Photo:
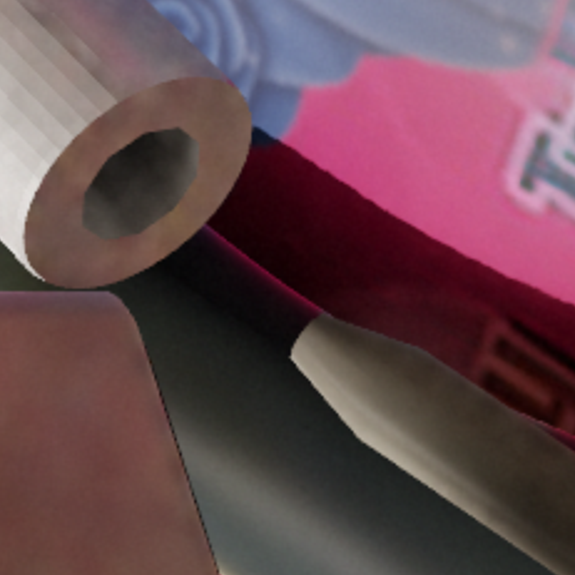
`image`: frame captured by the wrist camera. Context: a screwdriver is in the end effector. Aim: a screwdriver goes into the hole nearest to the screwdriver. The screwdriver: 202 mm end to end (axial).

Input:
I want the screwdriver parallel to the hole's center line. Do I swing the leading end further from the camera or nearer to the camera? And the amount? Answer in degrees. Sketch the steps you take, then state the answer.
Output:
If it were straight, the screwdriver would be seen about 61° from end-on
It's seen about 73° from end-on
Its tail end leans 73 - 61 = 12° further from the camera, so its leading end points nearer to the camera
Answer: Further, 12°
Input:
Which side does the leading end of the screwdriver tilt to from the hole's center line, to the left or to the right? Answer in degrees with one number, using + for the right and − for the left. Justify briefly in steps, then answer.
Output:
Leading end at (308,336)
10 mm back along its center line: (448,432)
If it were straight, that would be at (419,448)
The difference has a component of 31.8 px to the right
At about 18.22 px/mm, that's 31.8 / 18.22 = 1.7 mm
Its tail end leans asin(1.7 / 10) = 10° that way, so its leading end points to the left
Answer: -10
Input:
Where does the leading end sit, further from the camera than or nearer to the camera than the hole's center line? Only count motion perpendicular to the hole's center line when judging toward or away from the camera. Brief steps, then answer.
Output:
Leading end at (308,336), hole at (141,184)
Gap along the axis ≈ 18.0 mm
Pushed straight in, it lands at (125,152)
Its miss has a component of 35.2 px nearer to the camera
Scale that way ≈ 9.44 px/mm
Offset = 35.2 / 9.44 = 3.7 mm
Answer: Nearer
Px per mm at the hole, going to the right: 16.6
